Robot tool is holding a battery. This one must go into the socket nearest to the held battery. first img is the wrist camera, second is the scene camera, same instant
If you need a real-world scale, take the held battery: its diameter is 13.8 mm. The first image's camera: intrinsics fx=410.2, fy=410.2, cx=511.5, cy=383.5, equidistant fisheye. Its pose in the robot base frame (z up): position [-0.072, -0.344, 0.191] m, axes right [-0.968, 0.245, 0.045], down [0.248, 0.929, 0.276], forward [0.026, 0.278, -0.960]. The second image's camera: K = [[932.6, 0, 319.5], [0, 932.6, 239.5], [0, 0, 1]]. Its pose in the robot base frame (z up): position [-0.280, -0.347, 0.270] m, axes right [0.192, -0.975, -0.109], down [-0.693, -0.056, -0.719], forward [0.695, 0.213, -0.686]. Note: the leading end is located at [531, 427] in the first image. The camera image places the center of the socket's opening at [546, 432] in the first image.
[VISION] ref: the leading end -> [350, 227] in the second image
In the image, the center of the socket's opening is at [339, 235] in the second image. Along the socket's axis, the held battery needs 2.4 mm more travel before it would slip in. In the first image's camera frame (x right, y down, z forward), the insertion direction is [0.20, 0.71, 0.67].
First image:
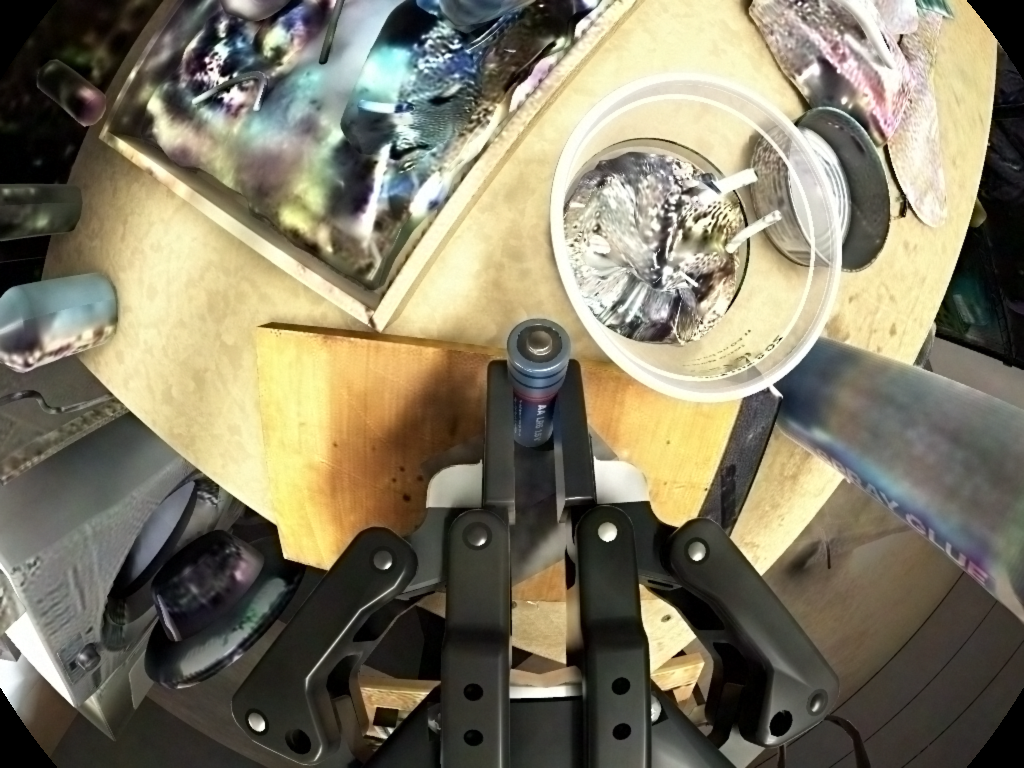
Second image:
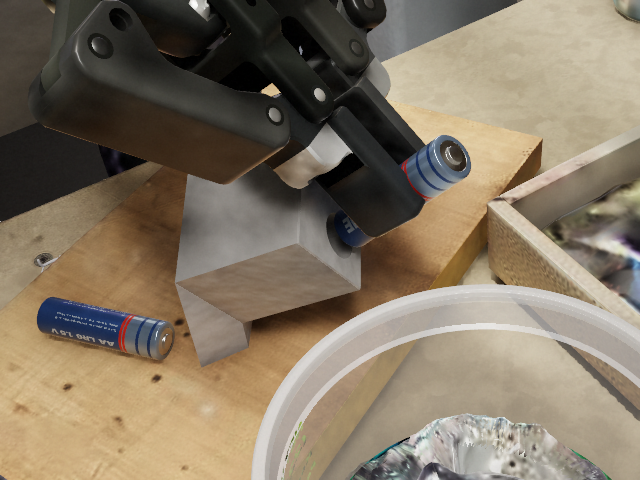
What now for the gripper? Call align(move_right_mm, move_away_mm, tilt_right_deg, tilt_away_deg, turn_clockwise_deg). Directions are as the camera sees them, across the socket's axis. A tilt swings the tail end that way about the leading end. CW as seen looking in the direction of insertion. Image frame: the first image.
align(4.3, -1.6, -8, 21, 0)
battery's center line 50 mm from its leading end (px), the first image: [539, 341]
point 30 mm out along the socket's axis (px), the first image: [530, 362]
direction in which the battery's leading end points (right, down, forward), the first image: [0.01, 0.46, 0.89]
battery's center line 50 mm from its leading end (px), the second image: [455, 154]
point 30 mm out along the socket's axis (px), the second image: [424, 208]
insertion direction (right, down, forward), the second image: [-0.83, 0.27, 0.49]
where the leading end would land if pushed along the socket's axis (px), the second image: [344, 229]
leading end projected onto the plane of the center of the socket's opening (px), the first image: [532, 432]
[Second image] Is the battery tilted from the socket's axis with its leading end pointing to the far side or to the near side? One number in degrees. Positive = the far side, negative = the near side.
19
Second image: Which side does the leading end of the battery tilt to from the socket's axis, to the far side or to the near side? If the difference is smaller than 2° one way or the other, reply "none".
far side
